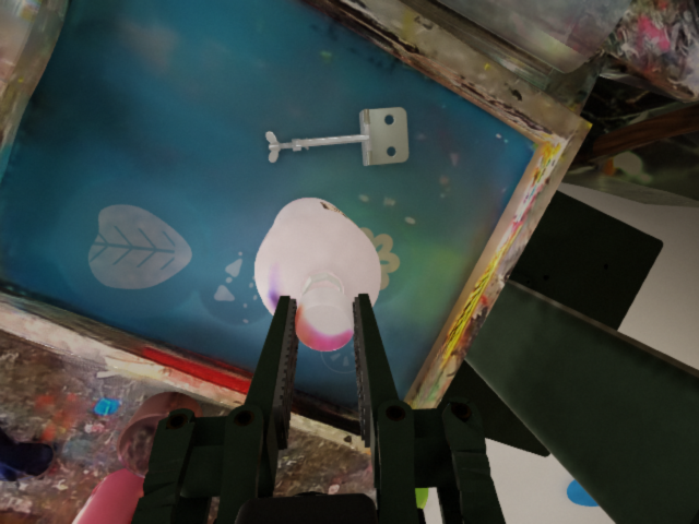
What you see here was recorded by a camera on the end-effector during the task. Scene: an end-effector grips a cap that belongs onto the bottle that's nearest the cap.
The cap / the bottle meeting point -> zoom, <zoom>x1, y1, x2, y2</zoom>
<zoom>260, 250, 370, 360</zoom>
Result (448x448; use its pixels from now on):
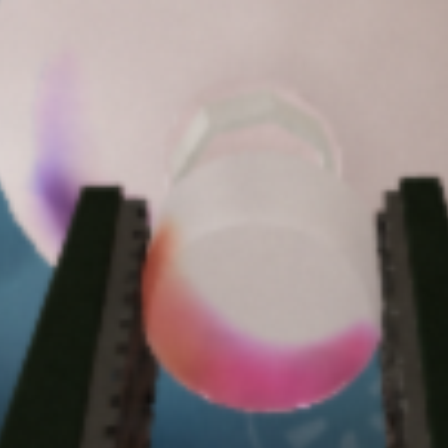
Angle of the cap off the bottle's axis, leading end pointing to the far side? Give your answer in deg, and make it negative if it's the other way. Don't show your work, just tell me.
-6.9
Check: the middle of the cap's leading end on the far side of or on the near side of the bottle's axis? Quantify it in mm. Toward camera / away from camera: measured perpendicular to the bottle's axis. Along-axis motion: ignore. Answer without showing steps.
far side, 1.9 mm
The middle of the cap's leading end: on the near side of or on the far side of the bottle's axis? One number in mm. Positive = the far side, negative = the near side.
1.9
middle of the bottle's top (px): [259, 194]
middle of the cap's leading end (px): [265, 252]
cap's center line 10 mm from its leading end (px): [263, 292]
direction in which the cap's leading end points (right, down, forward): [-0.04, -0.34, 0.94]
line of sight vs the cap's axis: 27.0 degrees
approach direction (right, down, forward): [-0.13, -0.20, 0.97]
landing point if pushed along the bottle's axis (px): [255, 209]
